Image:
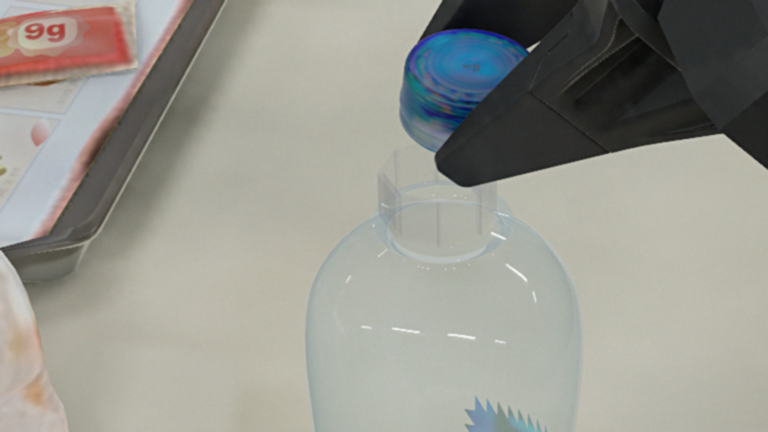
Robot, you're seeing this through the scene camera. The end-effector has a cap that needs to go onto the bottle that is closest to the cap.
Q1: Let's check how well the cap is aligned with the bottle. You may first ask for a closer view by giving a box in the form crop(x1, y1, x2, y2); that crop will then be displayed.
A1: crop(300, 0, 640, 340)
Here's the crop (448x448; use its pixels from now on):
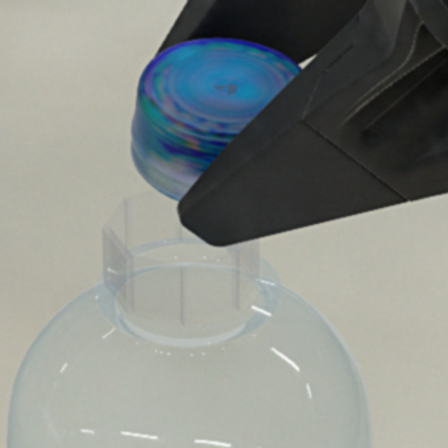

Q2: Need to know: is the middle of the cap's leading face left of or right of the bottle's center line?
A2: Right

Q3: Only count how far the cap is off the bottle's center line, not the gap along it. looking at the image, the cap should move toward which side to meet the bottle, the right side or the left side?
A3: the left side

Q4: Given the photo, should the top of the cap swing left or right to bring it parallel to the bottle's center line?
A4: Left

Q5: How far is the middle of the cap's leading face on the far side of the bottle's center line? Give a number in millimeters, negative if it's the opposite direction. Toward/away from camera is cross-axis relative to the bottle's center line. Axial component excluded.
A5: 15

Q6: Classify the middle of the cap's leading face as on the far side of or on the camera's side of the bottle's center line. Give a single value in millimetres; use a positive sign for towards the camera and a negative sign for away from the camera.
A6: -15

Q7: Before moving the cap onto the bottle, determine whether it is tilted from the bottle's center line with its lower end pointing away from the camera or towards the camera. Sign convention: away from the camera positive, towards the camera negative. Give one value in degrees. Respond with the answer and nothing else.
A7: 5

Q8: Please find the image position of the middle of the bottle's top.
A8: (180, 225)

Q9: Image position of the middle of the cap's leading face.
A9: (220, 156)

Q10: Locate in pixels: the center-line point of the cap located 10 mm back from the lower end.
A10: (225, 111)

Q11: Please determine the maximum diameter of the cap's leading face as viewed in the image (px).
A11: 180

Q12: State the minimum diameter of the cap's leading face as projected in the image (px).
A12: 109

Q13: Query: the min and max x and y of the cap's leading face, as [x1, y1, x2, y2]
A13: [130, 102, 309, 212]

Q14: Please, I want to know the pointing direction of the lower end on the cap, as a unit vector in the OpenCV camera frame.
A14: [-0.06, 0.77, 0.64]

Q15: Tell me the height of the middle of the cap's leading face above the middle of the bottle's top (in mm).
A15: 5

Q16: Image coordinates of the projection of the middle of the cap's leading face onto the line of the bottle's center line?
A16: (180, 201)

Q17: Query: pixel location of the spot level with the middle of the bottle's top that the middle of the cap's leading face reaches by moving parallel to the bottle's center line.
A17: (220, 179)

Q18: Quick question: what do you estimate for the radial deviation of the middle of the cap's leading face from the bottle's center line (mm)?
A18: 16

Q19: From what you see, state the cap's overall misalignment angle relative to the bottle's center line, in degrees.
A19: 7
